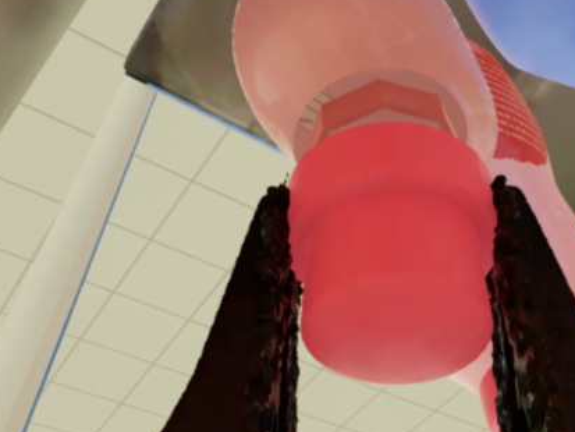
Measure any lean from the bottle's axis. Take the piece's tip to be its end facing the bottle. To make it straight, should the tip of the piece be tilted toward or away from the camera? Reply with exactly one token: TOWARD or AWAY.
AWAY
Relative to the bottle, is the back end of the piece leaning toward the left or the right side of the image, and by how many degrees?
Toward the left side, 5.2 degrees
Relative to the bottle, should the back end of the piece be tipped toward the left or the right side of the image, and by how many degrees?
Toward the right side, 5.2 degrees
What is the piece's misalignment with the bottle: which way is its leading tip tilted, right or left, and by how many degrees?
Right, 5.2 degrees
